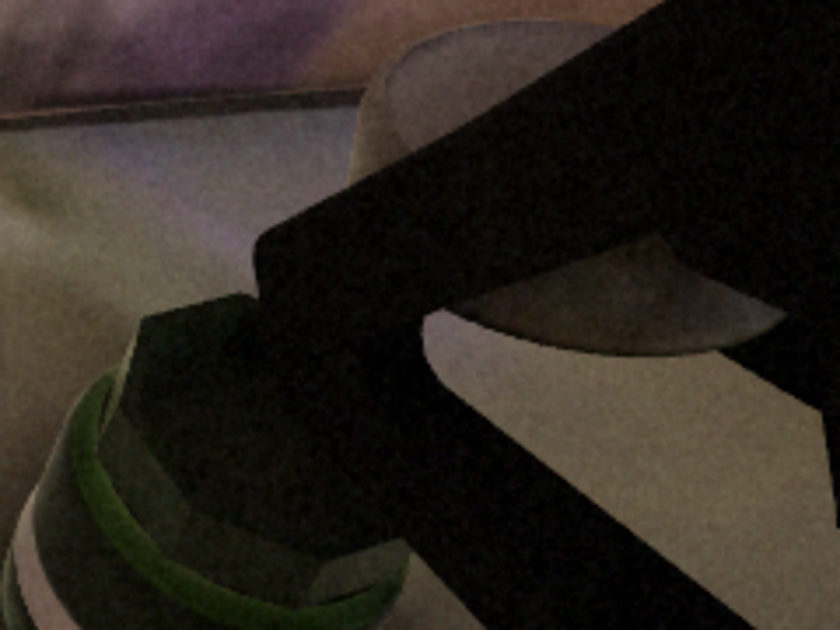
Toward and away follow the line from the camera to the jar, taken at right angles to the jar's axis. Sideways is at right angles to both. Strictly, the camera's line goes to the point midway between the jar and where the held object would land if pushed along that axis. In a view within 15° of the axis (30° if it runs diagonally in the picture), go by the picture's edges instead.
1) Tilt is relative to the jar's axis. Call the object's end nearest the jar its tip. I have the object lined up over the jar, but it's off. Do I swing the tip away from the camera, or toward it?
Away from the camera.

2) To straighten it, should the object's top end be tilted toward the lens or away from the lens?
Toward the lens, 2.5 degrees.

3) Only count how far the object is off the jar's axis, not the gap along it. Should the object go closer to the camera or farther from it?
Closer

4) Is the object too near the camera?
No

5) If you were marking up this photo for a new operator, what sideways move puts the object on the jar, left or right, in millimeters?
Left, 10 mm

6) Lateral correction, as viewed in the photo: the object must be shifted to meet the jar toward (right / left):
Left

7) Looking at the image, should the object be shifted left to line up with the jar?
Yes

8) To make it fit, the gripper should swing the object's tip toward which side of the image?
Left

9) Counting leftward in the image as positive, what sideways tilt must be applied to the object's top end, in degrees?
-17.2°

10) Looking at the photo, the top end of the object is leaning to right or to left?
left
